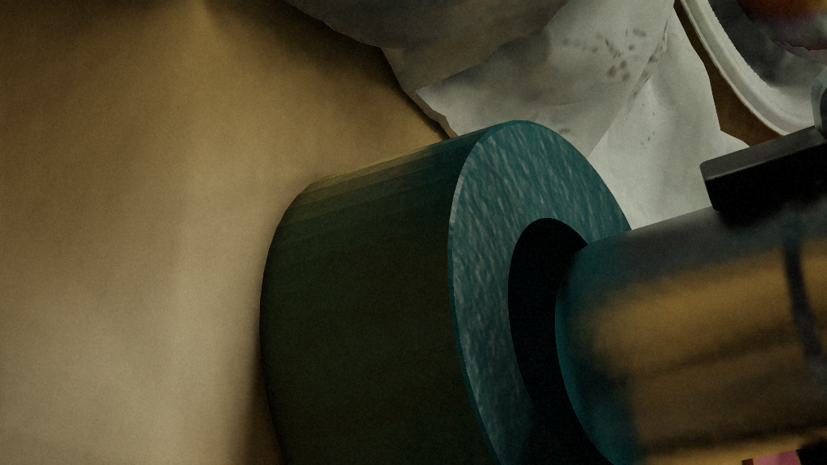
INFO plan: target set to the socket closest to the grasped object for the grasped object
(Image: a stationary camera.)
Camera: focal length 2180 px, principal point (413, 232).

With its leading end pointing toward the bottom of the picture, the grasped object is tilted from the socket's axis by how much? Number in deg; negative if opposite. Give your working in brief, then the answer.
Leading end at (605, 363)
50 mm back along its center line: (815, 311)
If it were straight, that would be at (815, 314)
The difference has a component of 2.9 px toward the top of the picture
At about 4.8 px/mm, that's 2.9 / 4.8 = 0.6 mm
Its tail end leans asin(0.6 / 50) = 1° that way, so its leading end points toward the bottom of the picture
=> 1

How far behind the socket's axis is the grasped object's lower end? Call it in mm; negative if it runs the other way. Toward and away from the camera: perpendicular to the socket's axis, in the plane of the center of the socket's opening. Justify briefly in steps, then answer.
Leading end at (605, 363), socket at (573, 339)
Gap along the axis ≈ 2.3 mm
Pushed straight in, it lands at (596, 365)
Its miss has a component of 17.0 px away from the viewer
Scale that way ≈ 2.04 px/mm
Offset = 17.0 / 2.04 = 8.3 mm
=> 8.3
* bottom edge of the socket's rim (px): (602, 462)
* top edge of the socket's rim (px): (543, 217)
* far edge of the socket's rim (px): (625, 328)
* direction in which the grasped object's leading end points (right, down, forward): [-0.83, 0.25, 0.49]
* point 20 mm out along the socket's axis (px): (654, 320)
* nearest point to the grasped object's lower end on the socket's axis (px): (582, 337)
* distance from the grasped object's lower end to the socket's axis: 10.7 mm
